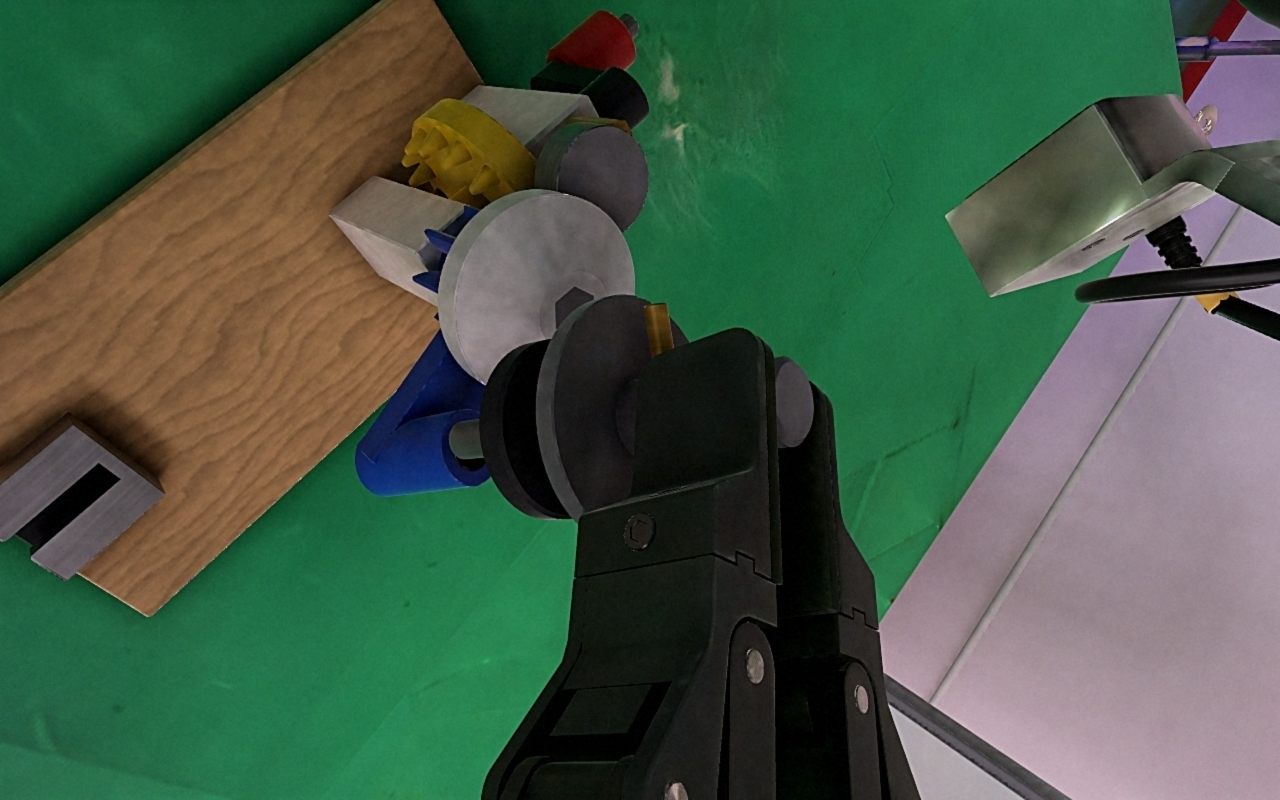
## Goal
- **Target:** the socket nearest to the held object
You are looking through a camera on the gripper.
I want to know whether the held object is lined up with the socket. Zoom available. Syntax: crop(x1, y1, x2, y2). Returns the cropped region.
crop(410, 370, 600, 560)
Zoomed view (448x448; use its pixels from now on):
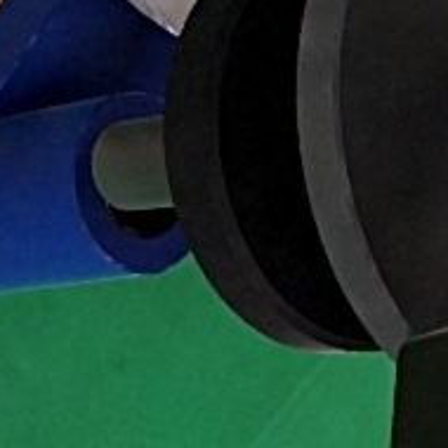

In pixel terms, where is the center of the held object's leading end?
(121, 166)

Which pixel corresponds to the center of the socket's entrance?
(143, 181)

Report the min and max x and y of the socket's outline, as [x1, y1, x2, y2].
[107, 134, 178, 229]

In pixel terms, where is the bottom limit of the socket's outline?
(149, 229)

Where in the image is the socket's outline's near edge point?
(106, 186)

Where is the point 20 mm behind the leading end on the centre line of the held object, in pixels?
(276, 147)

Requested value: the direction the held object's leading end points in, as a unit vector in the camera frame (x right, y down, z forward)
[-0.77, 0.11, 0.62]

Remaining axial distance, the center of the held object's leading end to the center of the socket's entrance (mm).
3.1 mm

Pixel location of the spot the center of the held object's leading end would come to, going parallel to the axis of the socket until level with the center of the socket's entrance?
(98, 169)

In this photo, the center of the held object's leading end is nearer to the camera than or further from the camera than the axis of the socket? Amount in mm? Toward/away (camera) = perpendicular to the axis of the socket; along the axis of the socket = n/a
5.1 mm nearer

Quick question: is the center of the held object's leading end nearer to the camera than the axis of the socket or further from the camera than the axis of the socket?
nearer

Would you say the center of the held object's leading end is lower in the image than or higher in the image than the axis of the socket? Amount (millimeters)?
1.7 mm higher

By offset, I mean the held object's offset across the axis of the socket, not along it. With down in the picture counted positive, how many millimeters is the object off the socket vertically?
-1.7 mm

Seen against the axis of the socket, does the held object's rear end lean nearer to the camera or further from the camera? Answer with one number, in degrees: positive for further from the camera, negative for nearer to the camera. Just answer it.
-2

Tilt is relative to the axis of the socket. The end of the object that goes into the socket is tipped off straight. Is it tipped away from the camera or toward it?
away
